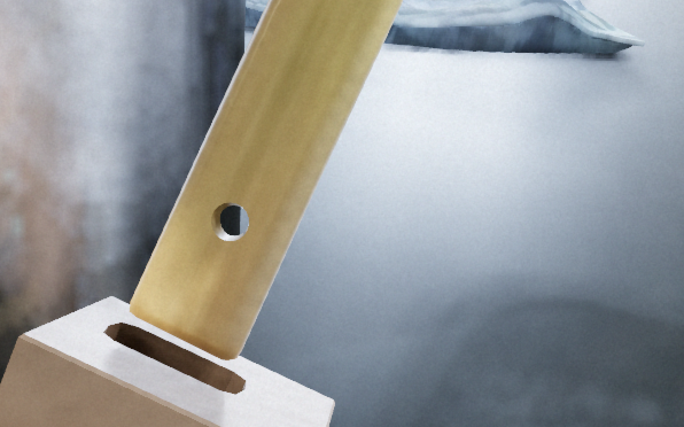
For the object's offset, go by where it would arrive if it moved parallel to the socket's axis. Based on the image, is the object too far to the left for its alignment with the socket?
Yes
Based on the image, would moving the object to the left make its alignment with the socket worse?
Yes
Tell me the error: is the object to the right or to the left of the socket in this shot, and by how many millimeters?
To the left, 0.6 millimeters
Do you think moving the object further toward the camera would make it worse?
Yes
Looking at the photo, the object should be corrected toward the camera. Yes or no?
No
